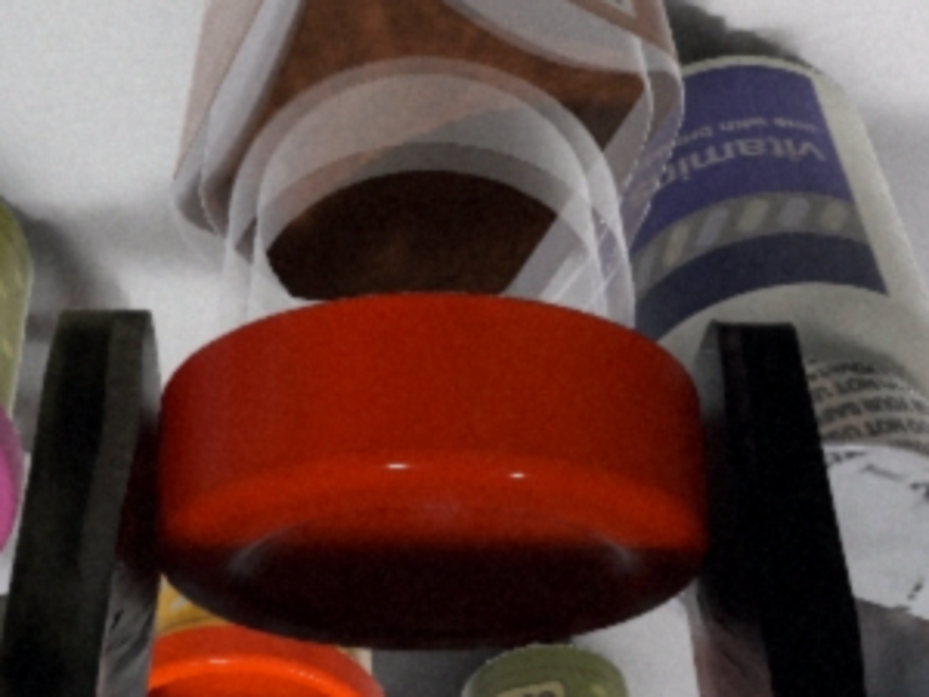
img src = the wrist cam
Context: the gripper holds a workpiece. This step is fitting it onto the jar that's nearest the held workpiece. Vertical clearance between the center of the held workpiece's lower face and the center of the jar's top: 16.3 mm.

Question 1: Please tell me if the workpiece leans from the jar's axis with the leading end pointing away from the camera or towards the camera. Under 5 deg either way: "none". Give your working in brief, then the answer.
If it were straight, the workpiece would be seen about 41° from end-on
It's seen about 66° from end-on
Its tail end leans 66 - 41 = 25° away from the camera, so its leading end points towards the camera
Answer: towards
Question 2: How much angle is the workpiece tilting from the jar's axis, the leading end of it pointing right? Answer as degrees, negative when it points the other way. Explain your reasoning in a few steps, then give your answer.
Leading end at (430, 418)
10 mm back along its center line: (431, 532)
If it were straight, that would be at (432, 503)
The difference has a component of 2.4 px left
At about 12.61 px/mm, that's 2.4 / 12.61 = 0.2 mm
Its tail end leans asin(0.2 / 10) = 1° that way, so its leading end points right
Answer: 1
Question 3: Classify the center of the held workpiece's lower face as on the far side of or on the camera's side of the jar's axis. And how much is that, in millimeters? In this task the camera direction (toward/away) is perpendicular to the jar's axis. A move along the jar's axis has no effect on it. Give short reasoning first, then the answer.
Leading end at (430, 418), jar at (427, 325)
Gap along the axis ≈ 16.3 mm
Pushed straight on, it lands at (427, 299)
Its miss has a component of 25.8 px towards the camera
Scale that way ≈ 8.72 px/mm
Offset = 25.8 / 8.72 = 3.0 mm
Answer: camera's side, 3.0 mm
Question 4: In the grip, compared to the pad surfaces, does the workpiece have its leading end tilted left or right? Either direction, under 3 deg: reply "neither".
neither
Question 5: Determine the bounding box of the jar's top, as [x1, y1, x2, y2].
[220, 145, 634, 476]
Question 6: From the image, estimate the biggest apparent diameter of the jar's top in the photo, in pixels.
415 px
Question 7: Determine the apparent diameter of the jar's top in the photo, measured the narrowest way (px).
330 px
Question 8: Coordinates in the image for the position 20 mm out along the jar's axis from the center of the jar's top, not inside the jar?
(431, 475)
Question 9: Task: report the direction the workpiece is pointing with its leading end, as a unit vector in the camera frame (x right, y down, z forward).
[-0.01, -0.91, 0.41]
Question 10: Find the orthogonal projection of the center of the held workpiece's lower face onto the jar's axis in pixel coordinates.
(430, 445)
